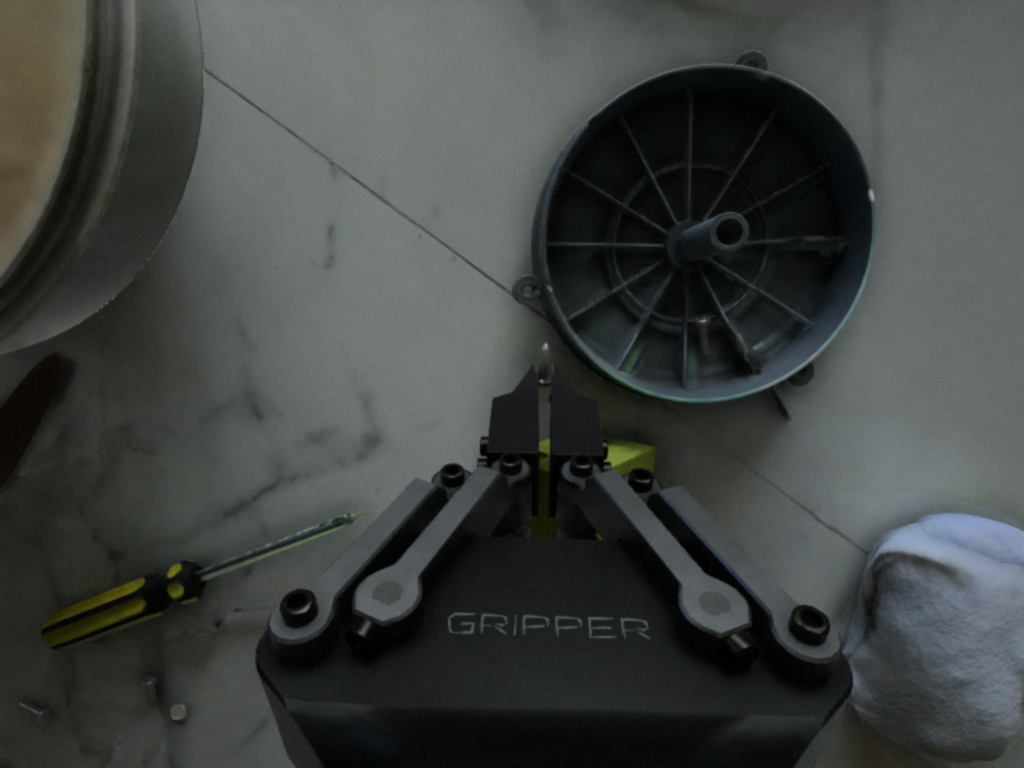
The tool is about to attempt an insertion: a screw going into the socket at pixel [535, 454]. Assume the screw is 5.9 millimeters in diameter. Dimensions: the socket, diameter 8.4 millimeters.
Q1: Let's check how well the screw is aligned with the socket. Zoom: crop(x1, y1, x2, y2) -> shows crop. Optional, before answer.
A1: crop(460, 310, 630, 480)
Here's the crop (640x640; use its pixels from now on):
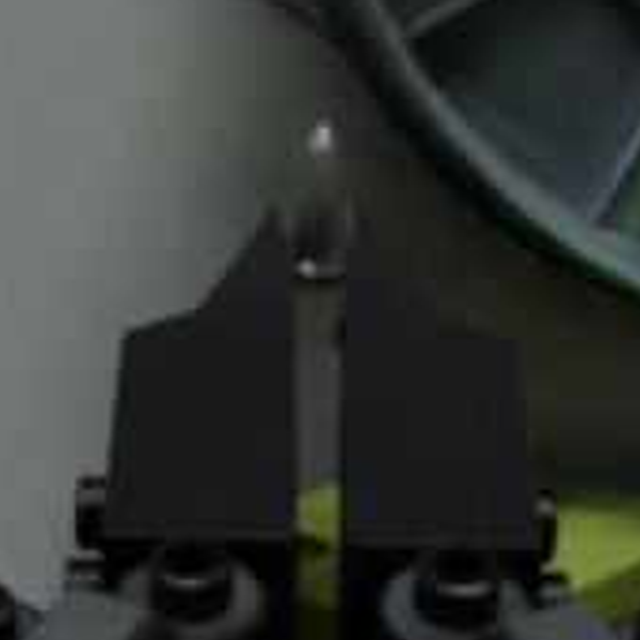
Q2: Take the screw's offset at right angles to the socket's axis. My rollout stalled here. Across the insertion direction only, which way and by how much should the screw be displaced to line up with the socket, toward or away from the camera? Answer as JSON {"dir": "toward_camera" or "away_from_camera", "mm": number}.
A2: {"dir": "toward_camera", "mm": 8.1}
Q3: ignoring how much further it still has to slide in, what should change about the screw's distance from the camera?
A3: make it closer
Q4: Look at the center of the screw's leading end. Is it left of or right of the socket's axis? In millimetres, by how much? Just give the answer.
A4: 0.2 mm right
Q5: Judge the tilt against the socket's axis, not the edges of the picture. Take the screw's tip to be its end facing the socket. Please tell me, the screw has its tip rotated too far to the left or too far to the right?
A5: Too far to the left.
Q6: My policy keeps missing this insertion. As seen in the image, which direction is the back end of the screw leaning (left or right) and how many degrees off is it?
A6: Right, 2 degrees
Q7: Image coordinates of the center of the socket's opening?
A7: [284, 544]
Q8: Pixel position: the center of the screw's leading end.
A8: [306, 291]
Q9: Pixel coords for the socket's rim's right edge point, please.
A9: [334, 548]
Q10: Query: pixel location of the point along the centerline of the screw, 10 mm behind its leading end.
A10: [318, 179]
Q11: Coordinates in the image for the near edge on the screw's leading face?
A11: [305, 296]
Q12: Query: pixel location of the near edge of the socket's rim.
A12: [283, 558]
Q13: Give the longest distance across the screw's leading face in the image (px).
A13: 68
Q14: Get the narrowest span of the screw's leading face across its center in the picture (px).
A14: 9
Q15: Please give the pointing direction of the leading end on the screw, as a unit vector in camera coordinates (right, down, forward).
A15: [-0.10, 0.99, 0.14]
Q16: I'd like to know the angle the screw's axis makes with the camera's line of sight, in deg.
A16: 82
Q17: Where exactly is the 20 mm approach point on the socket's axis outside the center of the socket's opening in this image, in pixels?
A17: [301, 318]
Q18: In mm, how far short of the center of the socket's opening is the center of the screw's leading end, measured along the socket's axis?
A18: 21.0 mm
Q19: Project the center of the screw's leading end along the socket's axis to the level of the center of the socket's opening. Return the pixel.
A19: [289, 519]
